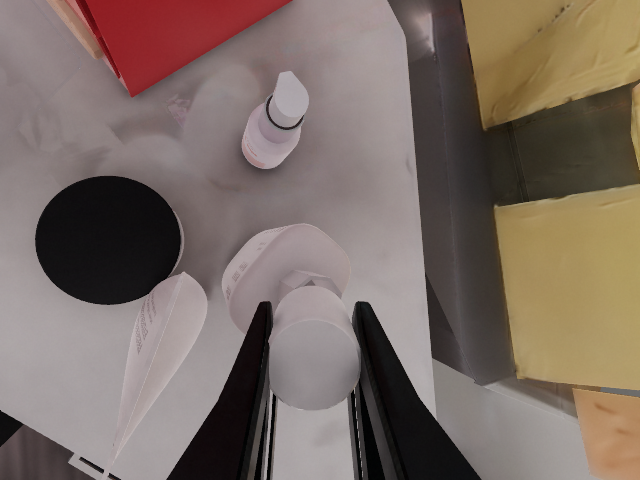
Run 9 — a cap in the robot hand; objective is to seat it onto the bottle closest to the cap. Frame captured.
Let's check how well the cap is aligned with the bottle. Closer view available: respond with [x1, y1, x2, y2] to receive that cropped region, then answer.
[230, 220, 410, 400]
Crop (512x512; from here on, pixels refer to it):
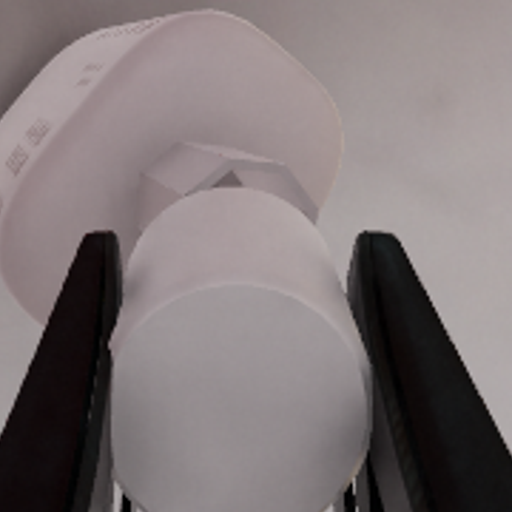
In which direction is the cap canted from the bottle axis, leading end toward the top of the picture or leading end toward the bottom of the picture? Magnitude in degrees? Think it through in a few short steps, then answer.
Leading end at [231, 291]
30 mm back along its center line: [234, 387]
If it were straight, that would be at [317, 359]
The difference has a component of 23.7 px toward the bottom of the picture
At about 10.7 px/mm, that's 23.7 / 10.7 = 2.2 mm
Its rear end leans asin(2.2 / 30) = 4° that way, so its leading end points toward the top of the picture
Answer: 4 deg up
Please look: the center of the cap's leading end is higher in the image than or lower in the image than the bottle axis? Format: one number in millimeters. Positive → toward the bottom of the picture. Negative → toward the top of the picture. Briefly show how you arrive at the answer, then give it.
Leading end at [231, 291], bottle at [248, 231]
Gap along the axis ≈ 13.3 mm
Pushed straight on, it lands at [204, 270]
Its miss has a component of 36.0 px toward the bottom of the picture
Scale that way ≈ 7.38 px/mm
Offset = 36.0 / 7.38 = 4.9 mm
Answer: +4.9
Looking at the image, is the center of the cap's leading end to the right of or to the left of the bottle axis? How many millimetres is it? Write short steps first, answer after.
Leading end at [231, 291], bottle at [248, 231]
Gap along the axis ≈ 13.3 mm
Pushed straight on, it lands at [204, 270]
Its miss has a component of 44.3 px left
Scale that way ≈ 7.12 px/mm
Offset = 44.3 / 7.12 = 6.2 mm
Answer: 6.2 mm left
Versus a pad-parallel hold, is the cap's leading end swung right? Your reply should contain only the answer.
yes
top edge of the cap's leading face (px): [231, 186]
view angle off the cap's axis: 17 deg
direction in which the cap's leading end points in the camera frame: [-0.03, -0.07, 1.00]
